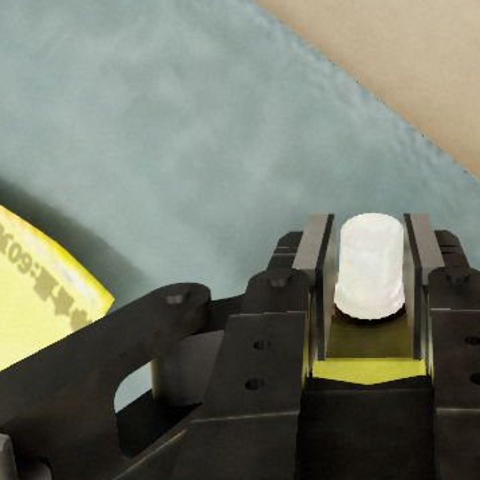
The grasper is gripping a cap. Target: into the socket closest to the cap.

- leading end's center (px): (369, 298)
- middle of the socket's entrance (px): (370, 307)
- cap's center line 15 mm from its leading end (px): (369, 251)
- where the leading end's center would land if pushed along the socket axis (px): (370, 312)
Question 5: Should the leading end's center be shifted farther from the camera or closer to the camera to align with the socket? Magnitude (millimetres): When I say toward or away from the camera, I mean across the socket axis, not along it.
3.1 mm farther
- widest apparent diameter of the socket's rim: 76 px
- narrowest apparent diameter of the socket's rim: 33 px
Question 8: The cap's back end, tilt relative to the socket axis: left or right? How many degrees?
4° right
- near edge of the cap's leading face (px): (370, 321)
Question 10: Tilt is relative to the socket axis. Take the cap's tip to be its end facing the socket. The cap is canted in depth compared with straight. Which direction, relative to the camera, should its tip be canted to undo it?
Toward the camera
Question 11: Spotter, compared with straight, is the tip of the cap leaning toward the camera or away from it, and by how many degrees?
Away from the camera, 11°
